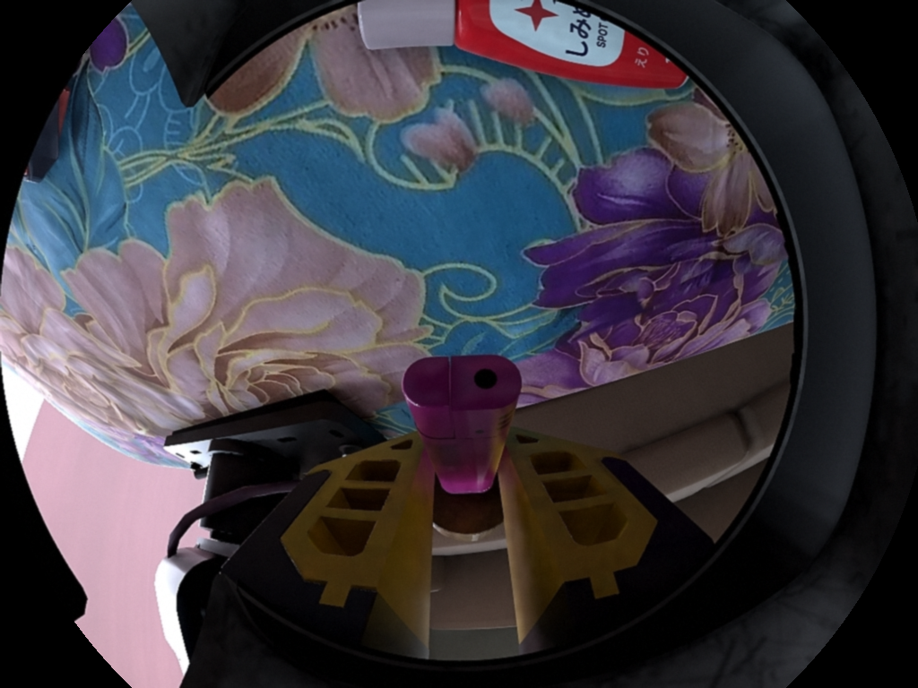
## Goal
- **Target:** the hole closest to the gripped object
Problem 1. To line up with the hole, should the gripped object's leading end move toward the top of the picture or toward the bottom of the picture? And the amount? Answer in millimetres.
0 mm

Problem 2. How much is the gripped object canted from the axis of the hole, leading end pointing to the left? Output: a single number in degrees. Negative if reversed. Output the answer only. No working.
0

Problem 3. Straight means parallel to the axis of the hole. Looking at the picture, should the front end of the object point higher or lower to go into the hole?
lower

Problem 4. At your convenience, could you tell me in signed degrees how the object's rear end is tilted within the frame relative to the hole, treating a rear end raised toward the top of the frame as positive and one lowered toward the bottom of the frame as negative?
-3°
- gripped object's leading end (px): [466, 480]
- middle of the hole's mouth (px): [467, 481]

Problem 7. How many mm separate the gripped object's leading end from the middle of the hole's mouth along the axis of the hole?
Unclear from nearly end-on: about 0 to 15 mm. A side view would help.
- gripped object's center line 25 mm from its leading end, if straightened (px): [466, 460]
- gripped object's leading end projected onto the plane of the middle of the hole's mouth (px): [467, 482]
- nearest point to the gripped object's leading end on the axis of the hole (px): [467, 479]
